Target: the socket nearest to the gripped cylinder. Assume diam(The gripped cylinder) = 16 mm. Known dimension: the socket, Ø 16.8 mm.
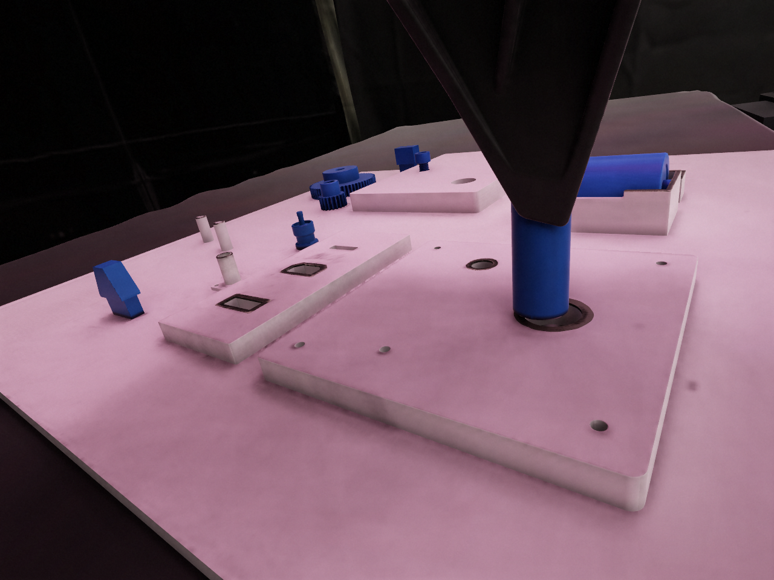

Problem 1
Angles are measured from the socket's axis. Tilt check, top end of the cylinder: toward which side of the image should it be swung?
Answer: Left
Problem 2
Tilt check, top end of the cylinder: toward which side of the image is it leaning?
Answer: Right
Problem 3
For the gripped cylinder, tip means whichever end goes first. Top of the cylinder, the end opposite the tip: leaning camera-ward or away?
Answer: Away
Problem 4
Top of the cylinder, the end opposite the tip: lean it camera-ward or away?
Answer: Camera-ward
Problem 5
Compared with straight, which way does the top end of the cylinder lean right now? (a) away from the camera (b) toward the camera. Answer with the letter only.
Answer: a
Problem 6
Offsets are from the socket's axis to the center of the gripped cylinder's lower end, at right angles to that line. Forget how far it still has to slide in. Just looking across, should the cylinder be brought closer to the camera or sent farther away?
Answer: farther away
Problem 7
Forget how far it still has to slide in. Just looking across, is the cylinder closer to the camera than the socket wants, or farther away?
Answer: closer
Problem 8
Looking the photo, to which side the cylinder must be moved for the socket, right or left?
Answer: Right
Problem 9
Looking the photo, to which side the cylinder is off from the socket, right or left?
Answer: Left
